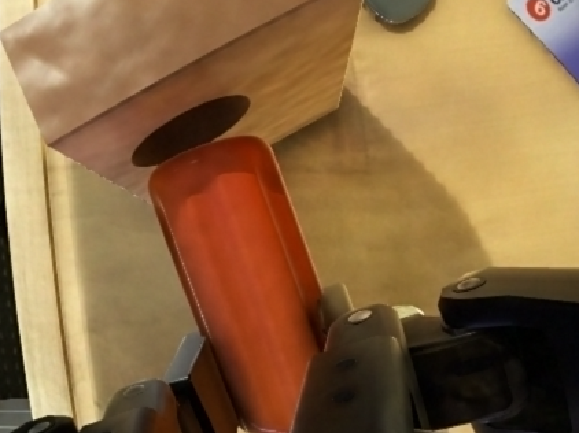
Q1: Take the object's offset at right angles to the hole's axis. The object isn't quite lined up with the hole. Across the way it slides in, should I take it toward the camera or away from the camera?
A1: away
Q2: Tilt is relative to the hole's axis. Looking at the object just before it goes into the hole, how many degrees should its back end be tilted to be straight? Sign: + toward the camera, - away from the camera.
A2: +5.5°
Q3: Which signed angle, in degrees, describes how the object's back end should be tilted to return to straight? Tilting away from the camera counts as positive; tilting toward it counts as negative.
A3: -5.5°
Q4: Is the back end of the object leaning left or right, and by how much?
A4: Left, 8.8°
